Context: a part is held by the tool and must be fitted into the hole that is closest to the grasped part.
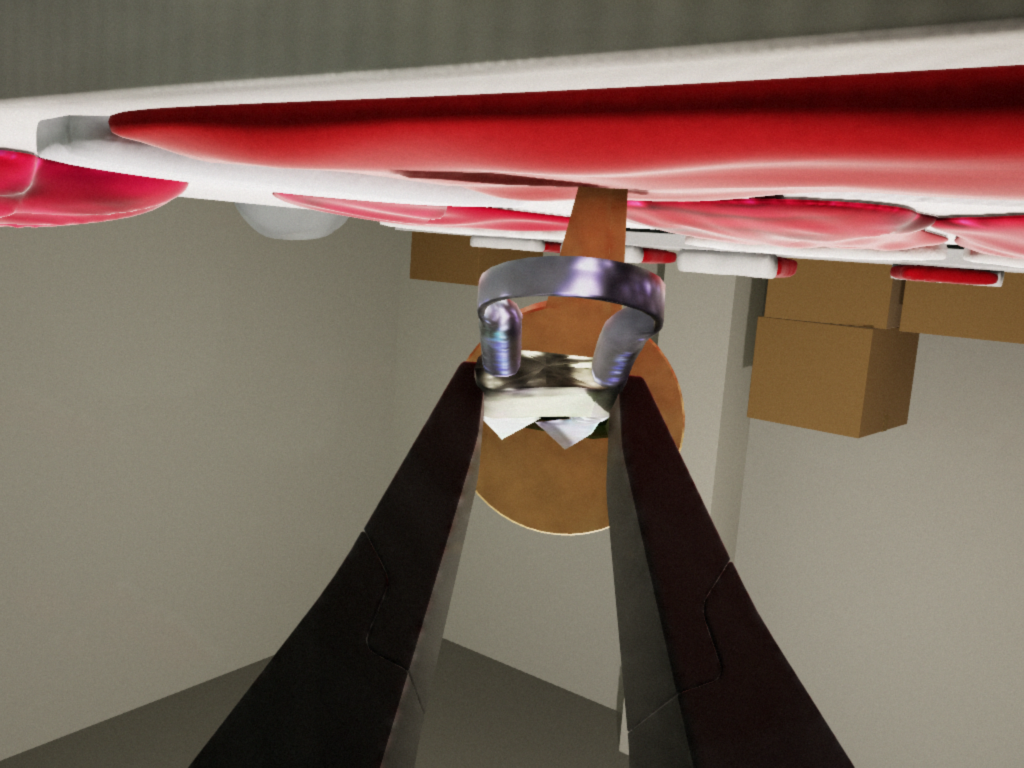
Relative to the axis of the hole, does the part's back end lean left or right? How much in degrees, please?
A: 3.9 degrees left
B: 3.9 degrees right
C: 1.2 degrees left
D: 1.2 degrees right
B
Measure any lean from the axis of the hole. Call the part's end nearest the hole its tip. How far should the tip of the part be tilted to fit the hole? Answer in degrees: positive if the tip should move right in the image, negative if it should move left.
+3.9°
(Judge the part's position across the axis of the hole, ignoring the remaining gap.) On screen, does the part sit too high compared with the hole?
No
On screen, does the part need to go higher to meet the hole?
Yes
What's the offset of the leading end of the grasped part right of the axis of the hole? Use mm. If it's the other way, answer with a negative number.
-7.2
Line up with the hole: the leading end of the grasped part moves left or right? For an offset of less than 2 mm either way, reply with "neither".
Right
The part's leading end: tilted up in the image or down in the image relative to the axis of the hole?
Down
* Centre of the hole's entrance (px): (566, 422)
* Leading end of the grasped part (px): (533, 444)
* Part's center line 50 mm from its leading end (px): (545, 395)
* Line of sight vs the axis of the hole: 10.8 degrees
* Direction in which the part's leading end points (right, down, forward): [-0.02, 0.23, 0.97]
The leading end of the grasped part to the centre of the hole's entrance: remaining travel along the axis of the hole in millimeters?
Hard to tell from nearly end-on: probably 13 to 36 mm. A side view would help.
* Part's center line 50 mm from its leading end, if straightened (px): (523, 508)
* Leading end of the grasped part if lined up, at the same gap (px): (566, 439)
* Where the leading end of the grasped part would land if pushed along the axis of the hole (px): (536, 427)
